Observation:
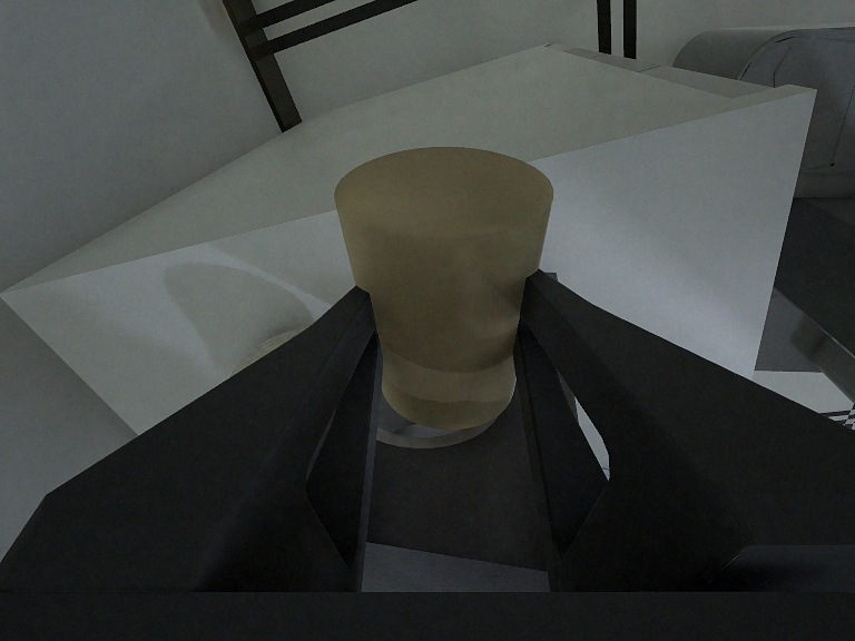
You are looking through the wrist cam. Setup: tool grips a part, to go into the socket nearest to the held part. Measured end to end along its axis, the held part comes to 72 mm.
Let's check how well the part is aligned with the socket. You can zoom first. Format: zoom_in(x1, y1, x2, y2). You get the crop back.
zoom_in(130, 0, 660, 530)
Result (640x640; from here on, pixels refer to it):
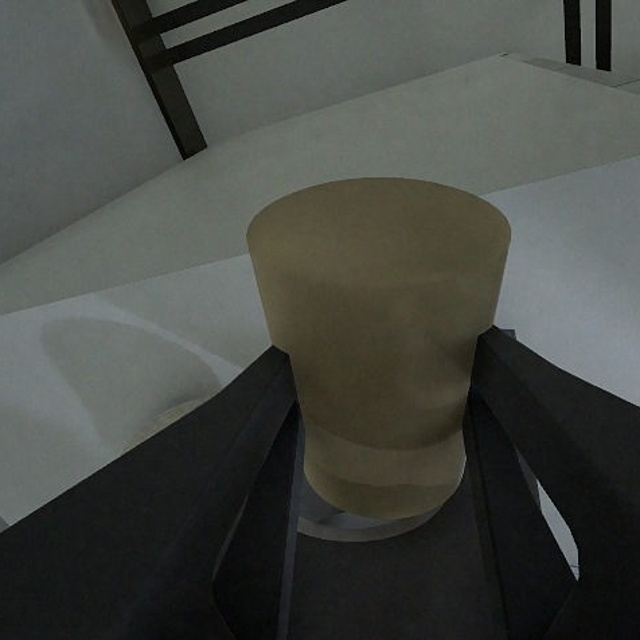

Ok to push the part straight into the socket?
No. Swing the part's back end 13° away from the viewer, pivoting on its leading end. Move the part 8.5 mm to the left and 4.7 mm away from the viewer. Then slide it straight in.

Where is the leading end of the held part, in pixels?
x=382, y=463

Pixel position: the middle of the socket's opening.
x=353, y=478

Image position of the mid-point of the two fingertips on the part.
x=380, y=346

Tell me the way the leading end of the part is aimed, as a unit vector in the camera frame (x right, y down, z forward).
[0.04, 0.67, 0.75]

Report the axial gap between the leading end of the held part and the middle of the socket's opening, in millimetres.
9.9 mm

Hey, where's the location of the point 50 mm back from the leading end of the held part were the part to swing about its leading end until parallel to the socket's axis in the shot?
x=376, y=292

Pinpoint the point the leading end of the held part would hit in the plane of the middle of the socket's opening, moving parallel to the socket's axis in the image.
x=383, y=488
